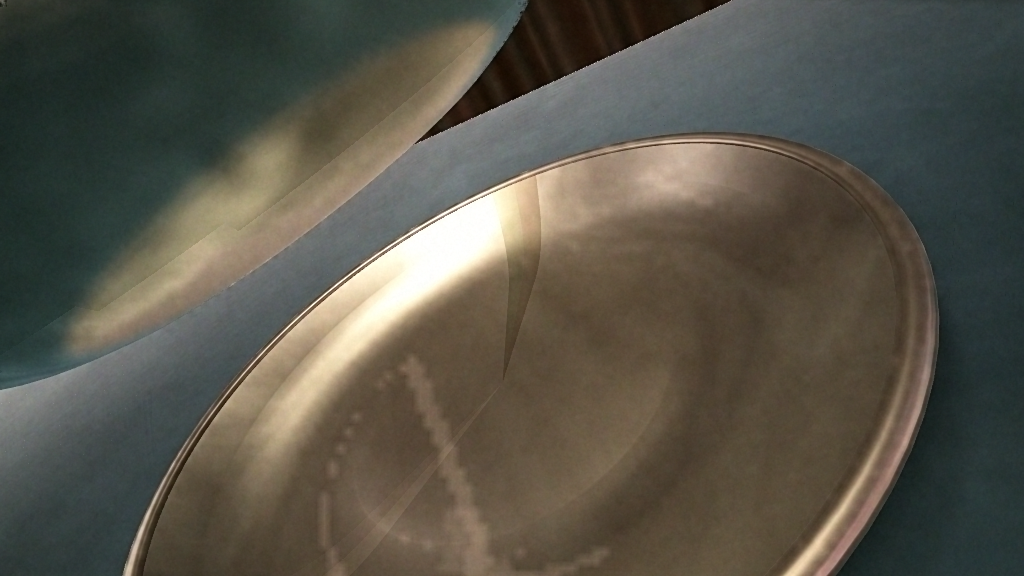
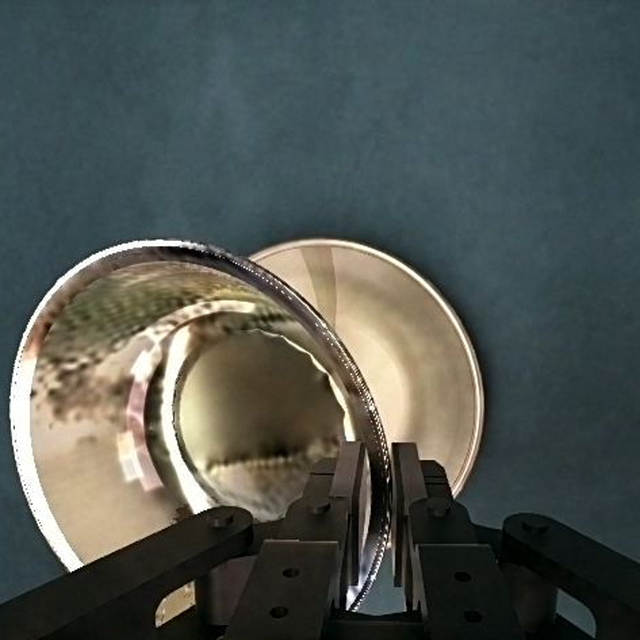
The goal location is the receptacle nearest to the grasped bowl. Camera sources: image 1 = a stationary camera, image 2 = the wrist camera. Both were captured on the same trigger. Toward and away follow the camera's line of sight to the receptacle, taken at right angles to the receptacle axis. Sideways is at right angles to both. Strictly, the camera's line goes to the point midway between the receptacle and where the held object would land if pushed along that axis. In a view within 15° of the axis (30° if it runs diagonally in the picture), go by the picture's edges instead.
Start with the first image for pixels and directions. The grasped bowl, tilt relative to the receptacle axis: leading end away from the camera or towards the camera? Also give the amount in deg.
Away, 0.1°

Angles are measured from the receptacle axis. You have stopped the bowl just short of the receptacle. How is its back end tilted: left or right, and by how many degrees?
Left, 5.0°

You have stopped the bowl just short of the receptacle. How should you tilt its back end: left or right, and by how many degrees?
Right, 5.0°

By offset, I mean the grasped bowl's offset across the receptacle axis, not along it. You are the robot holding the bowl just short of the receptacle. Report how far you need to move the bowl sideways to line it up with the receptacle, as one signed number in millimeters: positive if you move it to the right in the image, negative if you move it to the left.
+8.8 mm

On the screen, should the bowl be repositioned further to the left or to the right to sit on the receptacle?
It should be repositioned further to the right.
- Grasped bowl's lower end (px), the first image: (296, 175)
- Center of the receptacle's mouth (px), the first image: (467, 328)
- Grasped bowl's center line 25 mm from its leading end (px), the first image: (165, 22)
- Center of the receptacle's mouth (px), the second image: (318, 404)
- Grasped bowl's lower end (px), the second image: (257, 427)
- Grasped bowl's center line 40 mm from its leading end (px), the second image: (186, 464)
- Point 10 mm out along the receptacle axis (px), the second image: (310, 409)
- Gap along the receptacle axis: 36.9 mm
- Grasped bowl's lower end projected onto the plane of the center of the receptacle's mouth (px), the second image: (298, 407)
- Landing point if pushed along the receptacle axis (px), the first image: (421, 349)
